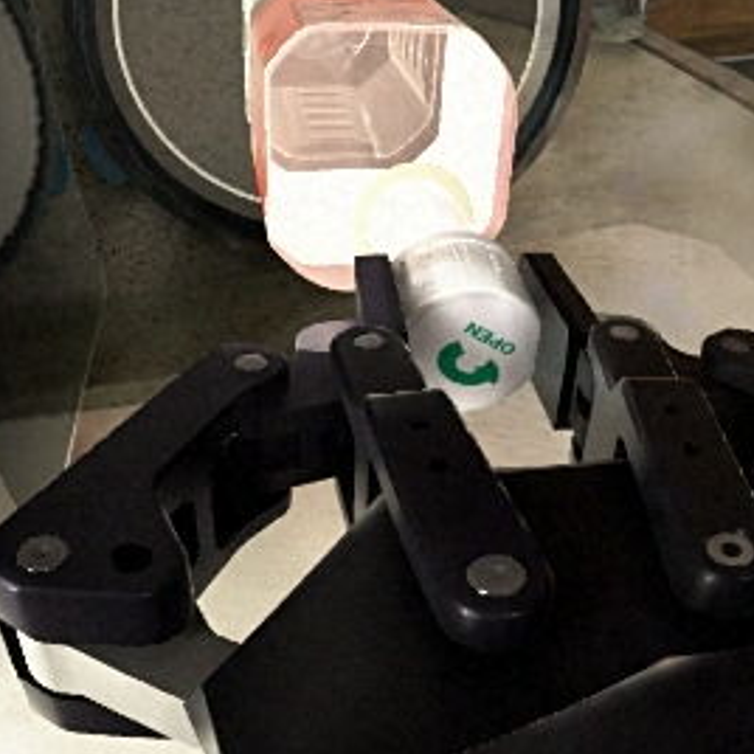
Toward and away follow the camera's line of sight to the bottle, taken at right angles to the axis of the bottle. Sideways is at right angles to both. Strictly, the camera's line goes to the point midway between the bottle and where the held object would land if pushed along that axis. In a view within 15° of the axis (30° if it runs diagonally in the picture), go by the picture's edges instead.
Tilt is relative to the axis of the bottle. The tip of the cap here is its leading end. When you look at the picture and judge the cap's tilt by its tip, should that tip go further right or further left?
The tip should go further left.

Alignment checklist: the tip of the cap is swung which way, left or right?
right

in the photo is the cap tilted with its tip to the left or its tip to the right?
right

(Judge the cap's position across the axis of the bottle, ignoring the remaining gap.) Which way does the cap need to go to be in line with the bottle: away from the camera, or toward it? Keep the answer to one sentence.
It needs to go away from the camera.
